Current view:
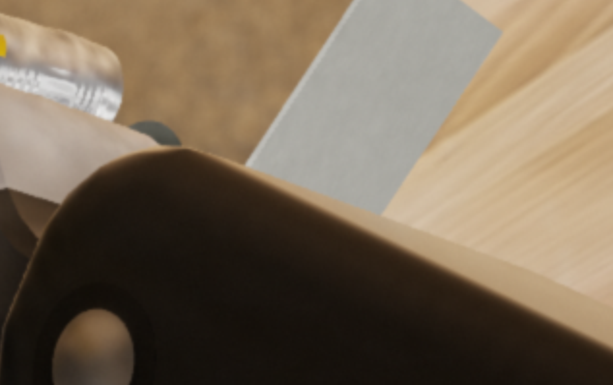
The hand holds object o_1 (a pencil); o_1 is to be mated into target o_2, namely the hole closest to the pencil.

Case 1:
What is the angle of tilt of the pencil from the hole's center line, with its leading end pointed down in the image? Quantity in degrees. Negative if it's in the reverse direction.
-7.1

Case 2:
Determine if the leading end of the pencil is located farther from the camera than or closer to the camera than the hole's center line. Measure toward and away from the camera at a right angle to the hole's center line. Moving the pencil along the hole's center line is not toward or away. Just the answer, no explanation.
Closer

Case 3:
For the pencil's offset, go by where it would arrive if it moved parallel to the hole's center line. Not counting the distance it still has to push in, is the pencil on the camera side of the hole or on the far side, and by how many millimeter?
On the camera side, 20 mm.

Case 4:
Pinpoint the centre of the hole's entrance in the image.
[140, 170]

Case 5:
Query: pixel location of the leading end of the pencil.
[87, 92]

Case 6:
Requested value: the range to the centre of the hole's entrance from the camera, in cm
17.2 cm

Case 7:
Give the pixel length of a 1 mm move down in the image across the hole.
10.1

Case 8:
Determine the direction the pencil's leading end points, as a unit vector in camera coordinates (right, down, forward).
[0.66, 0.21, 0.73]

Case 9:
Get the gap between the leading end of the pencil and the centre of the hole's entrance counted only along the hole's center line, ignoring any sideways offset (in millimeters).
35

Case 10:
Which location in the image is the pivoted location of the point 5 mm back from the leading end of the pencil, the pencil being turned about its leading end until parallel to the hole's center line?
[48, 72]

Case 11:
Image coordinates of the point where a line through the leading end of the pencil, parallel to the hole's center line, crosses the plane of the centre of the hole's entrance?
[311, 201]
